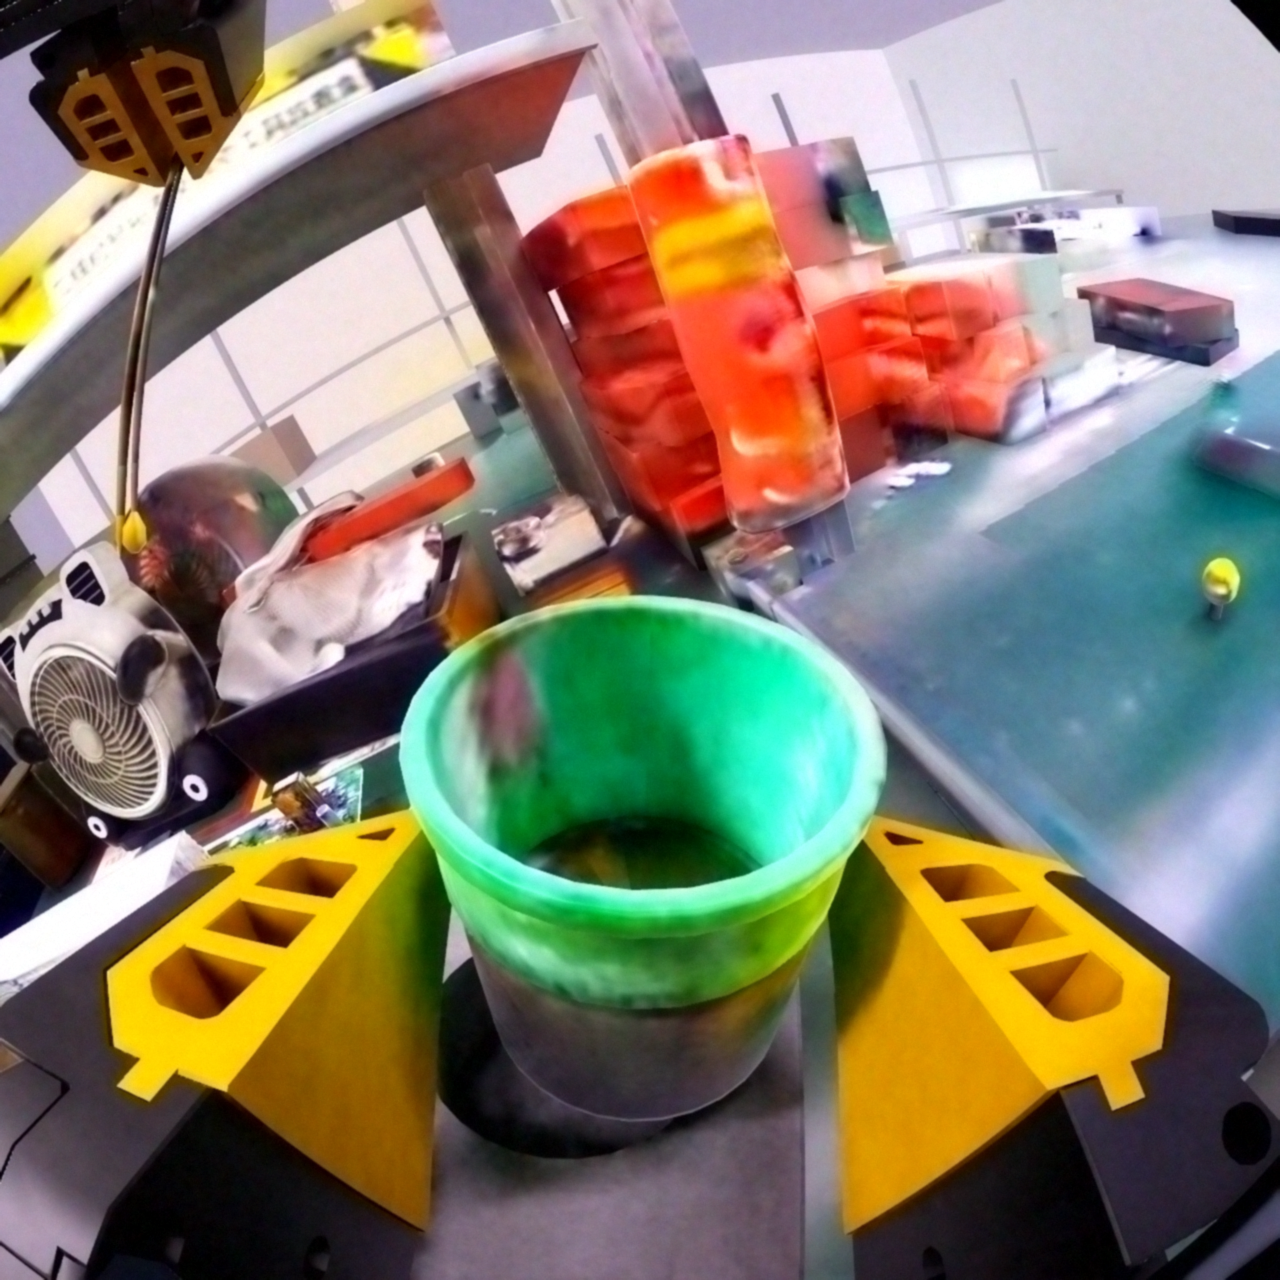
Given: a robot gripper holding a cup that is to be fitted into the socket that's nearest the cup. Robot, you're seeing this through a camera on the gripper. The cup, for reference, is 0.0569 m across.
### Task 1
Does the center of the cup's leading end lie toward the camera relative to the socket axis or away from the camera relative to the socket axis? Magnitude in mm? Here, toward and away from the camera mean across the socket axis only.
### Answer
3.7 mm away
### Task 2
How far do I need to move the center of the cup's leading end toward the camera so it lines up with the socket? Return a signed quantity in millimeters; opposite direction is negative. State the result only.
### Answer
3.7
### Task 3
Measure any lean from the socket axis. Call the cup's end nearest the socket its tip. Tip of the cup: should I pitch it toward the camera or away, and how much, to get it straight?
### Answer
Toward, 10.1°
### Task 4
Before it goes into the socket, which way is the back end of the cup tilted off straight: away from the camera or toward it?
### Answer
The back end is tilted 10.1° toward the camera.
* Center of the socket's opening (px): [565, 1031]
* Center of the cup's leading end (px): [636, 988]
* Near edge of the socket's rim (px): [563, 1159]
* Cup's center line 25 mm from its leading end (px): [638, 923]
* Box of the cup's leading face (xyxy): [491, 877, 780, 1121]
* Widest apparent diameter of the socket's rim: 288 px
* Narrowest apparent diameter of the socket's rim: 228 px
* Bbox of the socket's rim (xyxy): [422, 929, 709, 1158]
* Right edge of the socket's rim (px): [709, 1025]
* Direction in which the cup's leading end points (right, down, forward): [-0.02, 0.85, 0.53]
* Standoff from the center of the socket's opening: 10.3 mm
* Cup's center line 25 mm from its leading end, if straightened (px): [640, 903]
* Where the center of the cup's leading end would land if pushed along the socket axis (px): [635, 1016]
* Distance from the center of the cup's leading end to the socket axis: 15.0 mm
